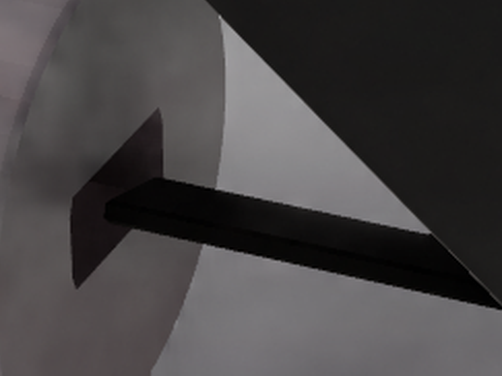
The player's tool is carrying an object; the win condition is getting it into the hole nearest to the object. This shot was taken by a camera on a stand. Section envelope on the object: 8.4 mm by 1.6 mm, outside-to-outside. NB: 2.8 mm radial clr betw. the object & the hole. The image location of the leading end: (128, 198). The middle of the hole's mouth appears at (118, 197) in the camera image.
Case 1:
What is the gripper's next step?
Twist the object 18° counterclockwise, as seen from its tail end. Then push it straight in.
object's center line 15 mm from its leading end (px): (340, 244)
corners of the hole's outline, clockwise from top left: (162, 103), (163, 193), (72, 294), (69, 200)
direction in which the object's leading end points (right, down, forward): [-0.87, -0.21, 0.45]
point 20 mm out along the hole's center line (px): (400, 261)

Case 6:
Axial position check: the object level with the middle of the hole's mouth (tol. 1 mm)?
yes
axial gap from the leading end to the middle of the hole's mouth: 0.8 mm
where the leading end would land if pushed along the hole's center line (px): (117, 196)
